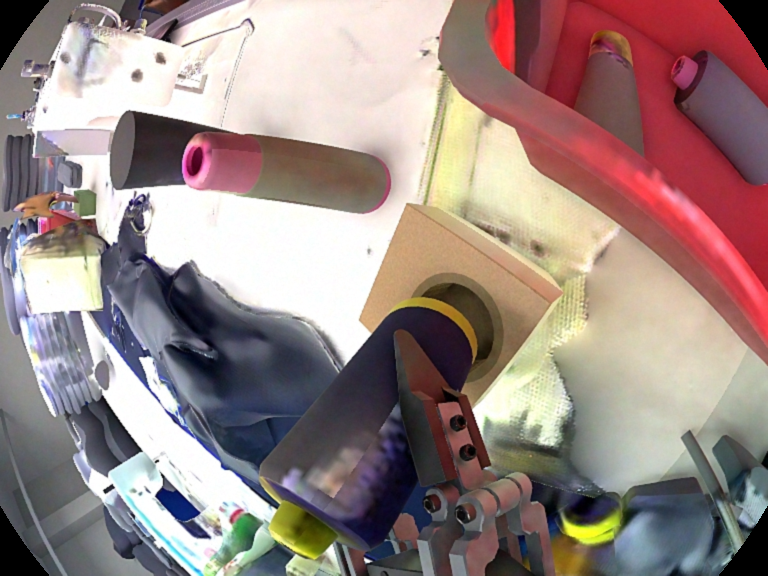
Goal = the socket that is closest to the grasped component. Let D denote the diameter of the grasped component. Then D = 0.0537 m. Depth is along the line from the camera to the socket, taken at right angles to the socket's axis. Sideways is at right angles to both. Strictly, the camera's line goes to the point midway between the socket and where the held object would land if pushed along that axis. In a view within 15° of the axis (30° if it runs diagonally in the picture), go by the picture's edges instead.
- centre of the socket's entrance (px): [450, 329]
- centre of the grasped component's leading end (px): [429, 341]
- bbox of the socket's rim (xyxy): [413, 282, 493, 374]
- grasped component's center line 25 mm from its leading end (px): [411, 369]
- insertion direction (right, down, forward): [0.69, -0.12, 0.72]
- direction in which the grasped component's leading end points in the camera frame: [0.44, -0.42, 0.79]
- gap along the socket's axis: 15.2 mm
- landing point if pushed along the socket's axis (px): [444, 334]
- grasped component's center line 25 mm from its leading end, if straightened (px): [399, 354]
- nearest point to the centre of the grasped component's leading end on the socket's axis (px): [435, 336]
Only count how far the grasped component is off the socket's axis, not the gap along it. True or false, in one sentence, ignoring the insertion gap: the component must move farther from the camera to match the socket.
False, it must not move farther from the camera.
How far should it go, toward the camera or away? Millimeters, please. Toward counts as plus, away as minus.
+5.4 mm
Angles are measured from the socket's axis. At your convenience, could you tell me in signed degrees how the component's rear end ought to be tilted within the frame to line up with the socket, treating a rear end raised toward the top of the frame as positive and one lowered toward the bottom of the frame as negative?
+22°
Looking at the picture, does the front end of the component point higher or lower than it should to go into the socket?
higher
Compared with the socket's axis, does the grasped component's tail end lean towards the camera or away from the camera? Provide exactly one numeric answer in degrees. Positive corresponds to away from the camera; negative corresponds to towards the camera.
-5
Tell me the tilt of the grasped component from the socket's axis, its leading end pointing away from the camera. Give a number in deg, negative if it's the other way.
5
